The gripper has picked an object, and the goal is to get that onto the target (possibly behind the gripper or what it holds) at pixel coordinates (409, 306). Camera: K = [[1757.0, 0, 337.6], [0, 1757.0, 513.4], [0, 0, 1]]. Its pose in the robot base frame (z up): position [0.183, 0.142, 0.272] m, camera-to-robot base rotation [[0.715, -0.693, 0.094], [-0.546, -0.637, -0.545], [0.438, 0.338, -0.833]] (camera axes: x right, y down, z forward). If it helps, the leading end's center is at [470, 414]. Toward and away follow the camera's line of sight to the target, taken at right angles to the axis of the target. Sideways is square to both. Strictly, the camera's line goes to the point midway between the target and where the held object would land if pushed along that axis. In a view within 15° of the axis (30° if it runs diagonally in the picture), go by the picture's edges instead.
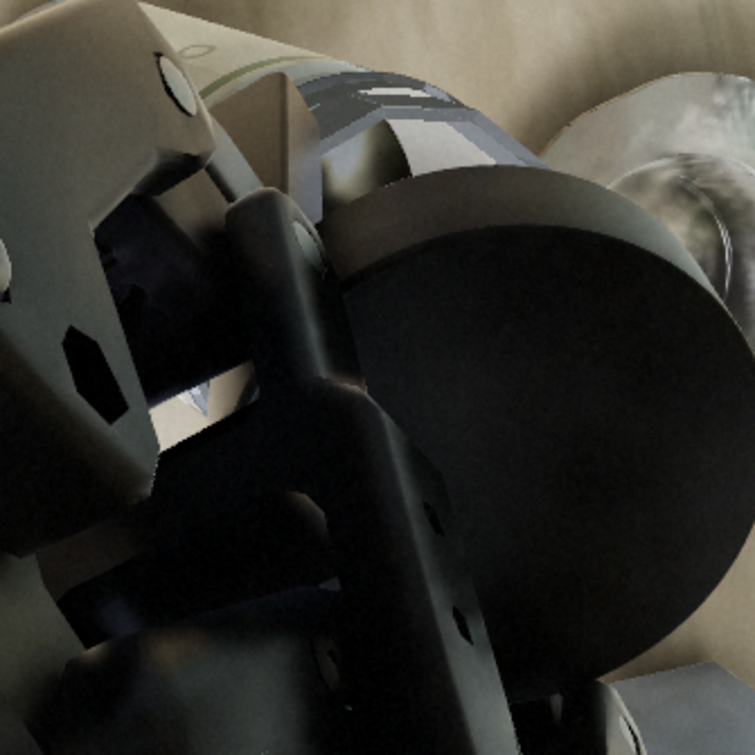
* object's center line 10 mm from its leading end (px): [489, 468]
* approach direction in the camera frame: [-0.44, -0.34, 0.83]
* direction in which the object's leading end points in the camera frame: [-0.11, -0.54, 0.83]
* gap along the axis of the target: 0.0284 m
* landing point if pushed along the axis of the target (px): [339, 338]
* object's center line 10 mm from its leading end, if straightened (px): [525, 446]

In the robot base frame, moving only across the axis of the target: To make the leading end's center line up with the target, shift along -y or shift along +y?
-y

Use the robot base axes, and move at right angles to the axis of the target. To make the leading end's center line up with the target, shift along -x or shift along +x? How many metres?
0.0084 m +x

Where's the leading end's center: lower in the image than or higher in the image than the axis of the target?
lower

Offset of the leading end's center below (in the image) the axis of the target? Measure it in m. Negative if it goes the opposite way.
0.0067

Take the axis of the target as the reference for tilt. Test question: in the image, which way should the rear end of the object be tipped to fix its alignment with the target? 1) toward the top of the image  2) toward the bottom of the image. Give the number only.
1

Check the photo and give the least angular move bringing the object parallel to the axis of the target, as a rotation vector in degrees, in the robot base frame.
[3, 22, 0]

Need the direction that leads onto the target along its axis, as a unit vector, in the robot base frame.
[0.00, 0.00, -1.00]

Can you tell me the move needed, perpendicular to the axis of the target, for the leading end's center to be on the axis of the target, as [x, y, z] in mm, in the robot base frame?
[8.4, -3.1, 0.0]

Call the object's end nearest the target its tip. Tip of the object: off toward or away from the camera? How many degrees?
Away, 11°

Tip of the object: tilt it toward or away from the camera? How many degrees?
Toward, 11°

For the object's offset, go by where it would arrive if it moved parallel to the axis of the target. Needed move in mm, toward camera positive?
-5.9 mm

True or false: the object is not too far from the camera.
True
